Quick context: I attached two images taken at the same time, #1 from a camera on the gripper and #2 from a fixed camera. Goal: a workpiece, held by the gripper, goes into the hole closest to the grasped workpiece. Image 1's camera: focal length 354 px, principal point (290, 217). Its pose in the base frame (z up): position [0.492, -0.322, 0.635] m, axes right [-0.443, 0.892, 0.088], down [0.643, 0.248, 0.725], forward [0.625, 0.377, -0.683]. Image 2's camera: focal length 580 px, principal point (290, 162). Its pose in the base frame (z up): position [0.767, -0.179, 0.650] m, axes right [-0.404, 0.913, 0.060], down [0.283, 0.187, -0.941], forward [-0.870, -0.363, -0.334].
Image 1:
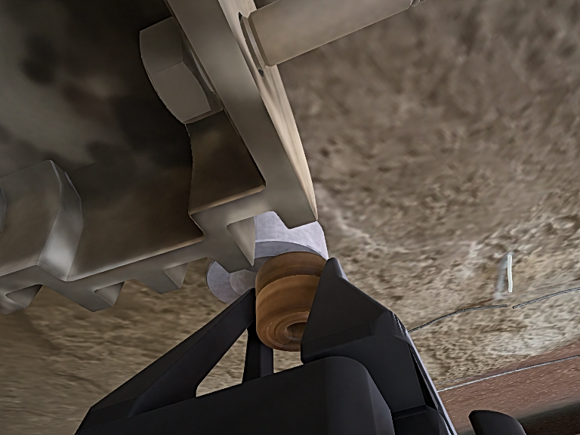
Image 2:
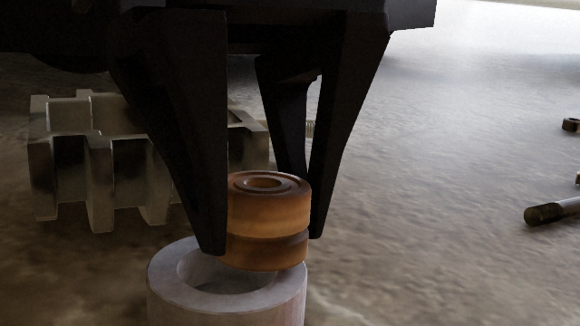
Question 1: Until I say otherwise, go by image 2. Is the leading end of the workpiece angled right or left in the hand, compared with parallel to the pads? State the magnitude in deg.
0°

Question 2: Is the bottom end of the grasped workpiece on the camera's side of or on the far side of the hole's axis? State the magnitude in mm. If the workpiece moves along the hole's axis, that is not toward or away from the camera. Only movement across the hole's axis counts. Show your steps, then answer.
Image 2: leading end at (260, 253), hole at (228, 267)
Image 1: leading end at (294, 276), hole at (269, 280)
Let g be the gap along the axis, d the offset away from image 2's camera, and s the offset to the right in image 2
s ≈ 11.0 mm
In image 2 it looks 4.9 mm out along the axis: 0.87 g + 0.5 d - 0.02 s = 4.9
In image 1 it looks -0.9 mm out along the axis: 0.83 g - 0.55 d - 0.01 s = -0.9
Solving: g = 2.7 mm, d = 5.5 mm
Answer: far side, 5.5 mm

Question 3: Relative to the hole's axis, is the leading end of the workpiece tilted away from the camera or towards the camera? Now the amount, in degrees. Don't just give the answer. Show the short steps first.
If it were straight, the workpiece would be seen about 62° from end-on
It's seen about 66° from end-on
Its tail end leans 66 - 62 = 4° away from the camera, so its leading end points towards the camera
Answer: towards, 4°

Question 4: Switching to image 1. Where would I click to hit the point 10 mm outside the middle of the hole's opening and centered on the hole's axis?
(270, 300)

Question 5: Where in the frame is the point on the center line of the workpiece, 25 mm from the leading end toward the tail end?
(300, 328)

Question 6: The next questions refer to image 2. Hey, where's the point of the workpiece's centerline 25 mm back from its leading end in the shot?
(262, 185)

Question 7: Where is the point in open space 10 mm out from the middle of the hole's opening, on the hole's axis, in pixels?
(228, 241)

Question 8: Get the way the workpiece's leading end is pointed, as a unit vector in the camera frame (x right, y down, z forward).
[-0.05, 0.97, 0.26]

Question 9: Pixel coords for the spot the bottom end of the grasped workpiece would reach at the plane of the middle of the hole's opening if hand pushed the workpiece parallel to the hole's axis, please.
(259, 260)

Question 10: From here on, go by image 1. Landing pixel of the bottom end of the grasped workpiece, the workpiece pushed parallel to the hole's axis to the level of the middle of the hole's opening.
(294, 270)
